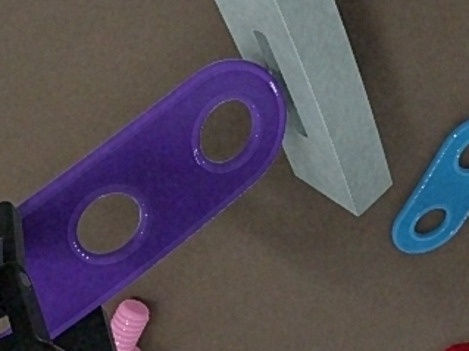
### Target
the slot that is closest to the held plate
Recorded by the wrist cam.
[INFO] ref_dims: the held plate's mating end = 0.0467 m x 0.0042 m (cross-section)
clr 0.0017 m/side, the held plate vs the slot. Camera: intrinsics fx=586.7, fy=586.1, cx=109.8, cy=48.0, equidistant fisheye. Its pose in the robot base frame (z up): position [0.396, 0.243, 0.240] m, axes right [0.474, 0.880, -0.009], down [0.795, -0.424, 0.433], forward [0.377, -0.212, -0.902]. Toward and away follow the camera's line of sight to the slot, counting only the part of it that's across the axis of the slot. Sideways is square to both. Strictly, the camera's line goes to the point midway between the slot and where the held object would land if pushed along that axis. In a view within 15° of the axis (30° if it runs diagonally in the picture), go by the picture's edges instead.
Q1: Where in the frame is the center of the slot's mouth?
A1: (282, 86)
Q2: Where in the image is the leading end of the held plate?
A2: (279, 87)
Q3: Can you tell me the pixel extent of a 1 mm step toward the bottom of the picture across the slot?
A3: 2.7
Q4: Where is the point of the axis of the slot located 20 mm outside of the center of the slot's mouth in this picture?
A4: (241, 119)
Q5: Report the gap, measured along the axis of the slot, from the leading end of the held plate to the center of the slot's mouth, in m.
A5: 0.0010 m
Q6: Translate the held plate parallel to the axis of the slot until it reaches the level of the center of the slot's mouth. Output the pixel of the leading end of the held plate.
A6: (281, 86)
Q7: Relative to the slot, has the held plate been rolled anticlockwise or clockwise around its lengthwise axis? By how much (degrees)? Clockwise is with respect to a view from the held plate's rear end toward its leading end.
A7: anticlockwise, 1°
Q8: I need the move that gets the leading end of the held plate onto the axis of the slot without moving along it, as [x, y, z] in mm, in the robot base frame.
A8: [-0.1, 0.2, 0.4]
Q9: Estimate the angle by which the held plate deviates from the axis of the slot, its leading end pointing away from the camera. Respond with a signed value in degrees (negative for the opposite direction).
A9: 2
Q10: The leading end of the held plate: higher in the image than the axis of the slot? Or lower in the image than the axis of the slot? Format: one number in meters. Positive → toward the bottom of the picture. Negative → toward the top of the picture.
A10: -0.0002
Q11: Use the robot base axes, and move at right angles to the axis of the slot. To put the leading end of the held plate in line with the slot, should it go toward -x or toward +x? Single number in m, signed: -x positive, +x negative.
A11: 0.0001
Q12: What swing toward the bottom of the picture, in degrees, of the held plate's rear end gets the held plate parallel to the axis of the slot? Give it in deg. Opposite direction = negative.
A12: -1
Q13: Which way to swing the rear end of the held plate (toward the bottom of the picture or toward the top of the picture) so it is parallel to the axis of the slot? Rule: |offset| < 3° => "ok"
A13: ok
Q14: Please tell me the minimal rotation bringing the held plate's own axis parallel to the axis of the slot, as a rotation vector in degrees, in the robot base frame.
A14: [3, 0, 0]
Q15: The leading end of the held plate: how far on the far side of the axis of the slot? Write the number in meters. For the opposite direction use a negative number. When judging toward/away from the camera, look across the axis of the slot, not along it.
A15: 0.0004
